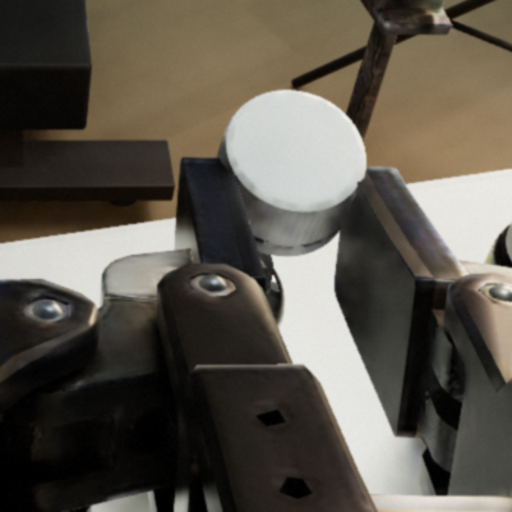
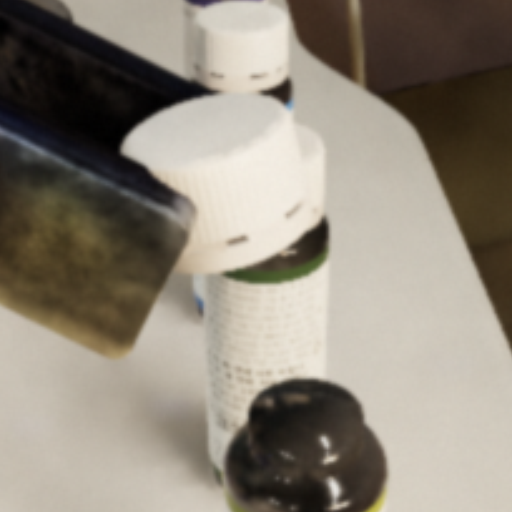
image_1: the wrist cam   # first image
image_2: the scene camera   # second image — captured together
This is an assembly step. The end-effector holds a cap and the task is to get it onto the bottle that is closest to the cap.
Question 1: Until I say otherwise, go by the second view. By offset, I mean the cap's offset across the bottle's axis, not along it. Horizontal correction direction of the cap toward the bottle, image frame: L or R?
R

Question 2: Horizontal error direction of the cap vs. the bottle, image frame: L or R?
L

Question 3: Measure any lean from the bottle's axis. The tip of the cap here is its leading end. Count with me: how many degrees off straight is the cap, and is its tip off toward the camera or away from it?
3.1 degrees, toward the camera.

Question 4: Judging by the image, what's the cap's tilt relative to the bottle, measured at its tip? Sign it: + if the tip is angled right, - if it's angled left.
12.2°

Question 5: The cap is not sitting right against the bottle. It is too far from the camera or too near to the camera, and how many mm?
Too near to the camera, by 1 mm.
